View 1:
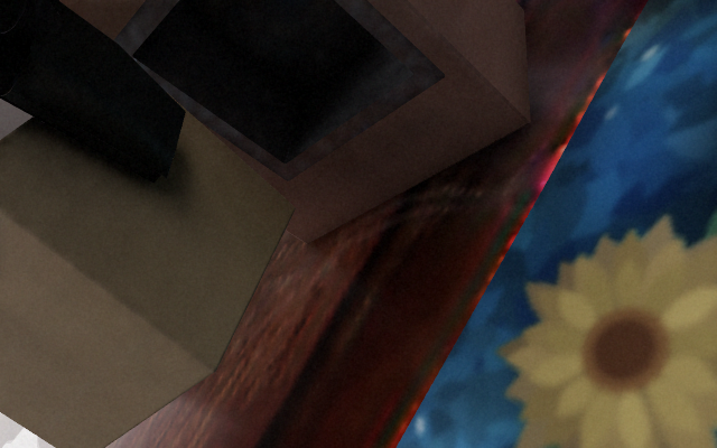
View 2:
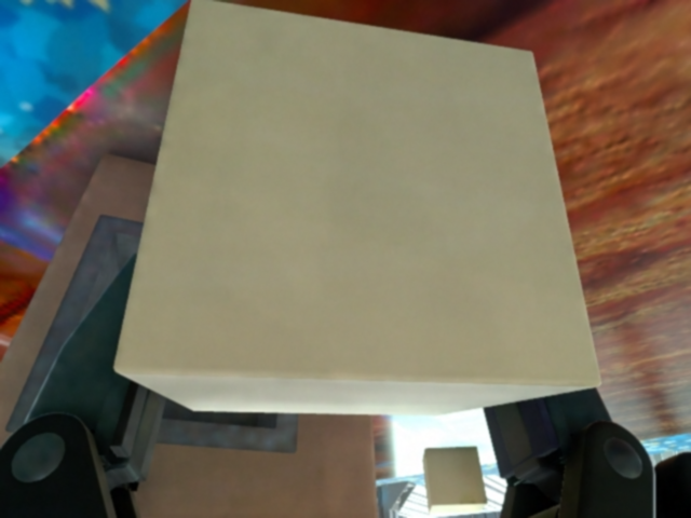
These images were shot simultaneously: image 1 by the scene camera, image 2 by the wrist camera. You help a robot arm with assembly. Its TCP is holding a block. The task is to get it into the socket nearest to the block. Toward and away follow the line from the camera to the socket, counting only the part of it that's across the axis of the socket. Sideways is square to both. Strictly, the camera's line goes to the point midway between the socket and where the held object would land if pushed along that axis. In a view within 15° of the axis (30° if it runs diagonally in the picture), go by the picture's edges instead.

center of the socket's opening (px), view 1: [269, 65]
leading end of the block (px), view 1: [156, 194]
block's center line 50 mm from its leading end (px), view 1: [56, 312]
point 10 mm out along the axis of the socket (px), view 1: [262, 87]
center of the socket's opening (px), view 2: [190, 323]
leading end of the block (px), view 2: [323, 297]
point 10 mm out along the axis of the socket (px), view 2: [192, 308]
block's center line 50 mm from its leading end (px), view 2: [361, 205]
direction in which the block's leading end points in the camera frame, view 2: [-0.17, 0.38, 0.91]
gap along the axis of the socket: 38.0 mm
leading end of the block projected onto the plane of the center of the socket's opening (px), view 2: [289, 355]
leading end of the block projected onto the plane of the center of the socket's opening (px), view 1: [193, 106]
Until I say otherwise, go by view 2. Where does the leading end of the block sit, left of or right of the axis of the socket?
right
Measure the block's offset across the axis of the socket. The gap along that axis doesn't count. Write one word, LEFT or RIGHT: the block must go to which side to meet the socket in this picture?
LEFT
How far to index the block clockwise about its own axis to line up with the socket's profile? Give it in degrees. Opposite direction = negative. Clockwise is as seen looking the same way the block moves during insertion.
2
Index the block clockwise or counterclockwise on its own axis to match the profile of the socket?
clockwise
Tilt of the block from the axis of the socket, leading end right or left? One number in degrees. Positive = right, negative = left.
7
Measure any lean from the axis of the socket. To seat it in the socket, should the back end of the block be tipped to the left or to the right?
right
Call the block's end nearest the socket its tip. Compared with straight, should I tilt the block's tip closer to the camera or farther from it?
Closer to the camera.
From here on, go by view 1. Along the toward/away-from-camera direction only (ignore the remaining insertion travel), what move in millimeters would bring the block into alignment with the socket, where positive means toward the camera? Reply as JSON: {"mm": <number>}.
{"mm": 28.9}
